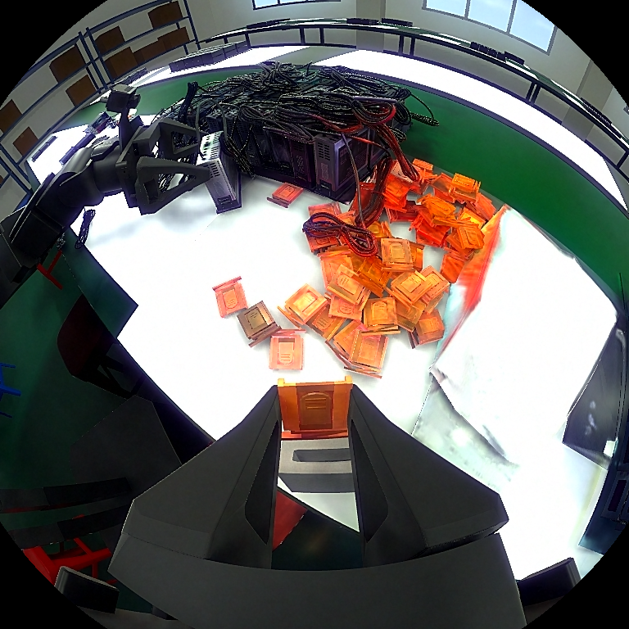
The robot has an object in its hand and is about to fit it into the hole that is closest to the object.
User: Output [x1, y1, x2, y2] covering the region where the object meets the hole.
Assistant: [270, 370, 390, 490]
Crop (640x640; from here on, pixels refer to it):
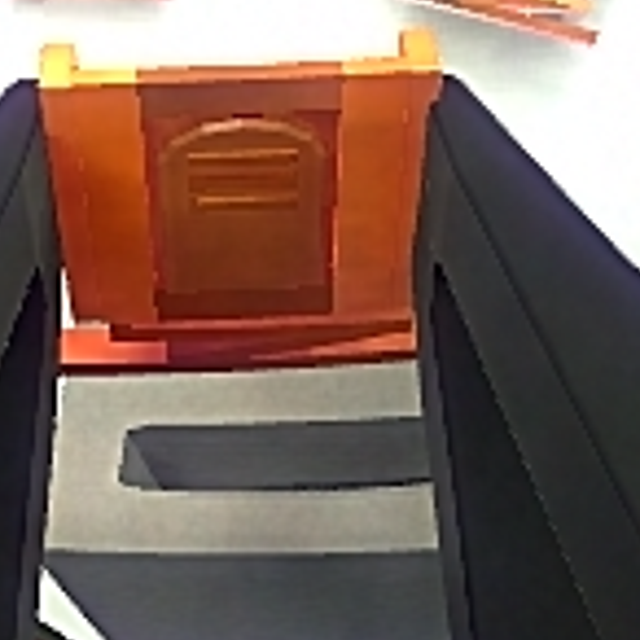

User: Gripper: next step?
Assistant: Swing the object's tail end 12° to the left, pivoting on its leading end. Twist it 8° clockwise, as seen from its tail end. Move the object 1.5 mm away from the viewer. Then slide it straight in.
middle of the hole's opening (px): (290, 456)
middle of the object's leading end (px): (244, 354)
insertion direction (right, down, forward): [0.21, 0.84, 0.50]
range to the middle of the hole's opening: 14.8 cm
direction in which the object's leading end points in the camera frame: [0.01, 0.89, 0.46]
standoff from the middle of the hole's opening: 23.5 mm
